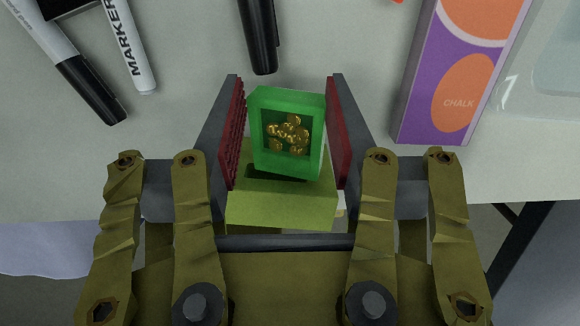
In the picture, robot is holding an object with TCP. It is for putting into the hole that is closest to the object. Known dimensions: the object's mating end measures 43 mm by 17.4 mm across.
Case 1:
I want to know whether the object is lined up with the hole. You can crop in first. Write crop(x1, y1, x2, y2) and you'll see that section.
crop(190, 80, 340, 230)
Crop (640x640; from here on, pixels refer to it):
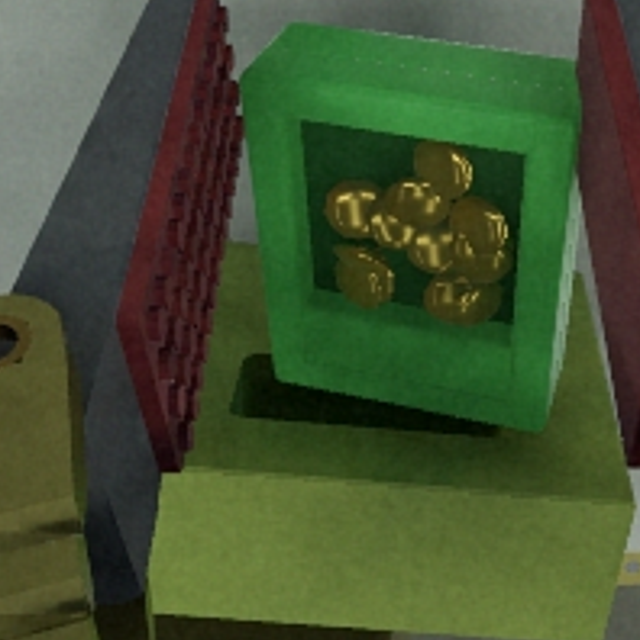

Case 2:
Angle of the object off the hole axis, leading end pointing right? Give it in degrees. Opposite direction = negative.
4.8

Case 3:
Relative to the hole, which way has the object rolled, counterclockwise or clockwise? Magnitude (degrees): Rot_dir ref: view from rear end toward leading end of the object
clockwise, 14.9°

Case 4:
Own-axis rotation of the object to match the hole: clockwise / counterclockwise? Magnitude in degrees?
counterclockwise, 14.9°

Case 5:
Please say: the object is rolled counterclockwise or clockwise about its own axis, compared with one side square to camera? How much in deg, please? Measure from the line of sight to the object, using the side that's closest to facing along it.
clockwise, 16.2°

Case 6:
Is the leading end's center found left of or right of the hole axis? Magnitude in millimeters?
right, 7 mm

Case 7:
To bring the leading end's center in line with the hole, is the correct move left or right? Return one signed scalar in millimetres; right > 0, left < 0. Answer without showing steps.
-7

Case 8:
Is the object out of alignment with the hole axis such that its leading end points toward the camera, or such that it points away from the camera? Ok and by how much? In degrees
away, 10.3°

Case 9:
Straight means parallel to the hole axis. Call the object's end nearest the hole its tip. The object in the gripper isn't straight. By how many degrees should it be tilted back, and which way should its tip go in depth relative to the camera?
10.3°, tip toward the camera

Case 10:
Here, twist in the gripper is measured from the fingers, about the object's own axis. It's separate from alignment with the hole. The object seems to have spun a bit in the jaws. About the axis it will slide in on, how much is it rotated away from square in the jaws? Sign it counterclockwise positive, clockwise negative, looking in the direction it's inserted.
-16.6°

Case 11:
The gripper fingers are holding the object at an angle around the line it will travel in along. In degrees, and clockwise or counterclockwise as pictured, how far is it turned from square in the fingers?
16.6 degrees, clockwise

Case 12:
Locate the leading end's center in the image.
(419, 374)

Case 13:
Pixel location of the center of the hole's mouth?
(374, 393)

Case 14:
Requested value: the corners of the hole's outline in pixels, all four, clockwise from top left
(245, 351), (508, 373), (514, 439), (227, 416)

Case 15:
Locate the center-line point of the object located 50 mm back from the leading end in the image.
(419, 92)

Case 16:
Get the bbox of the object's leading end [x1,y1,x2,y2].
[273, 317, 563, 439]

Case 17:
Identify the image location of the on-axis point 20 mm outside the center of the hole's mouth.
(383, 285)

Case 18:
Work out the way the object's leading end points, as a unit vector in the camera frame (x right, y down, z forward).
[0.00, 0.74, 0.68]

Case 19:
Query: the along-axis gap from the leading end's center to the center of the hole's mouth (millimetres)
4 mm

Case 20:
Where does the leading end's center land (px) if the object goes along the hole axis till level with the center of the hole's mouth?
(417, 396)
